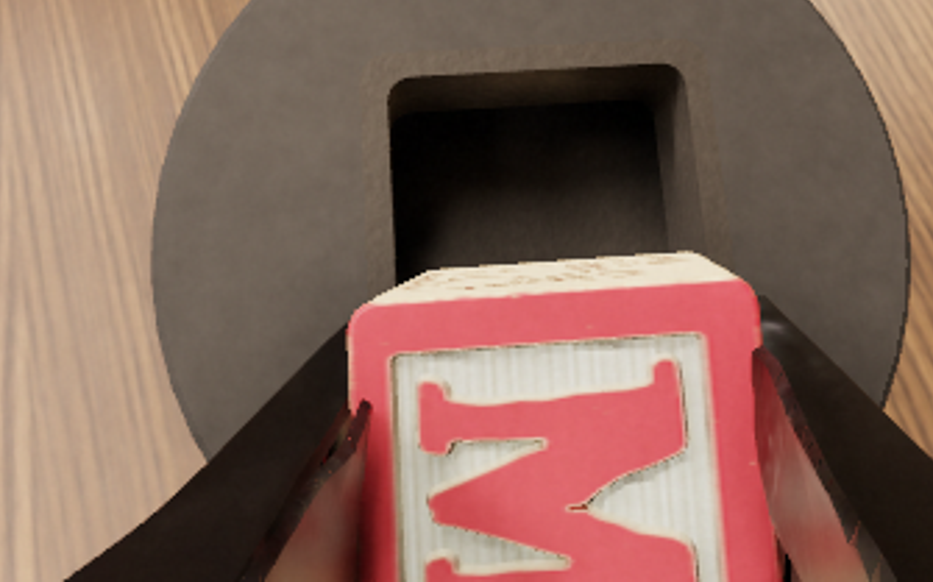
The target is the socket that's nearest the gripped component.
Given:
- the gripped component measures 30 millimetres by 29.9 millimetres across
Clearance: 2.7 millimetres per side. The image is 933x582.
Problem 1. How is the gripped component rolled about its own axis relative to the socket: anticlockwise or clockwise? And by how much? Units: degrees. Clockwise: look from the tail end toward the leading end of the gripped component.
1° clockwise
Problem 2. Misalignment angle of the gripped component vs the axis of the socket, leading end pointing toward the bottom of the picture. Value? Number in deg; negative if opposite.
-9
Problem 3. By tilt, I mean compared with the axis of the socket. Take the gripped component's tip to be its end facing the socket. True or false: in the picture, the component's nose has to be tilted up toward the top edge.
False
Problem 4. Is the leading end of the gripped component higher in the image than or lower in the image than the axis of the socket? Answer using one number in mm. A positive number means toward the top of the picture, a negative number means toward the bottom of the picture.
-20.6
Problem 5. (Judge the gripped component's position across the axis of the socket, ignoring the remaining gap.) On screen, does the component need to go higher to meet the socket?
Yes
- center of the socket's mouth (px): [551, 219]
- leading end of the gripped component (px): [571, 416]
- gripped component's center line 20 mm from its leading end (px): [567, 468]
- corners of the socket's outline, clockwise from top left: [386, 78], [682, 62], [722, 366], [400, 400]
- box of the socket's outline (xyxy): [386, 62, 722, 400]
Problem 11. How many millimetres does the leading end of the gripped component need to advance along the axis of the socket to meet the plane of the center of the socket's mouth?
Hard to tell from nearly end-on: probably 0 to 13 mm. A side view would help.
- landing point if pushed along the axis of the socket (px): [557, 412]
